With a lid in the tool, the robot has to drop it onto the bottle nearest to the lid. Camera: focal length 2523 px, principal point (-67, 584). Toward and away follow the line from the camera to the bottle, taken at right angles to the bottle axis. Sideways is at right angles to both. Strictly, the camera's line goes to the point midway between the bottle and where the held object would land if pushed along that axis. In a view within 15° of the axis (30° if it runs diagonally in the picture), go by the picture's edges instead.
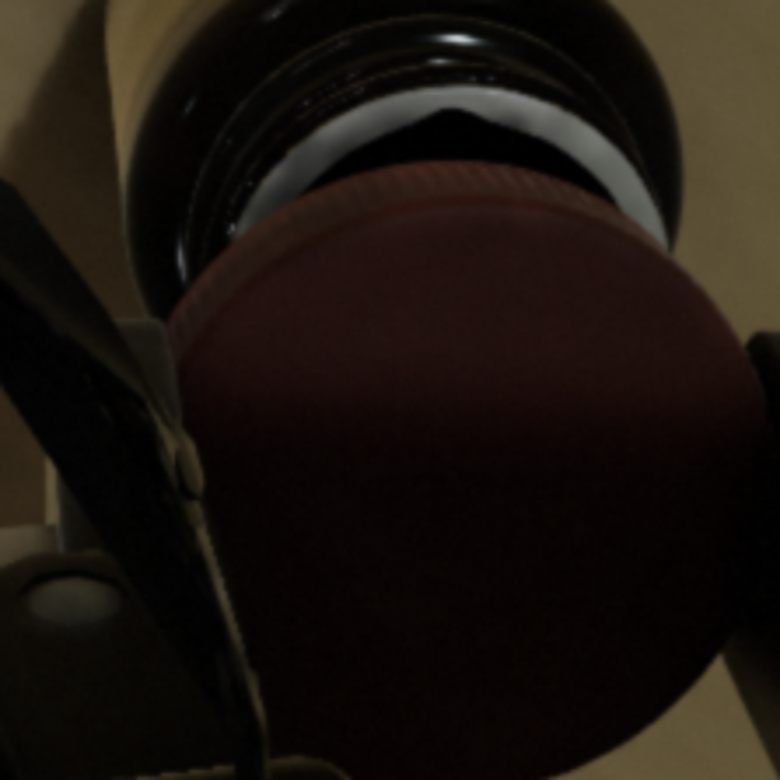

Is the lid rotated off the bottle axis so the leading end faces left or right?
Left
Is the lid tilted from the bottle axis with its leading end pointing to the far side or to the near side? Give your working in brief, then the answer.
If it were straight, the lid would be seen about 26° from end-on
It's seen about 21° from end-on
Its back end leans 26 - 21 = 5° to the near side, so its leading end points to the far side
Final answer: Far side
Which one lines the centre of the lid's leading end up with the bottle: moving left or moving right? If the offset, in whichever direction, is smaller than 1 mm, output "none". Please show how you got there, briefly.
Leading end at (430, 461), bottle at (442, 308)
Gap along the axis ≈ 28.1 mm
Pushed straight on, it lands at (378, 310)
Its miss has a component of 60.4 px left
Scale that way ≈ 13.24 px/mm
Offset = 60.4 / 13.24 = 4.6 mm
Final answer: Right
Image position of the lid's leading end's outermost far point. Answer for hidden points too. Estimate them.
(528, 718)
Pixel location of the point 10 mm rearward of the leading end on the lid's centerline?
(455, 511)
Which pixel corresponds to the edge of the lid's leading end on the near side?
(324, 185)
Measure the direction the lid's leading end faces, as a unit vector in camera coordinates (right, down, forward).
[0.02, -0.36, 0.93]
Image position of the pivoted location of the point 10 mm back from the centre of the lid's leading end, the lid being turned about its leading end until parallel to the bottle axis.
(452, 527)
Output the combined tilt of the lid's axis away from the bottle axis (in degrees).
6
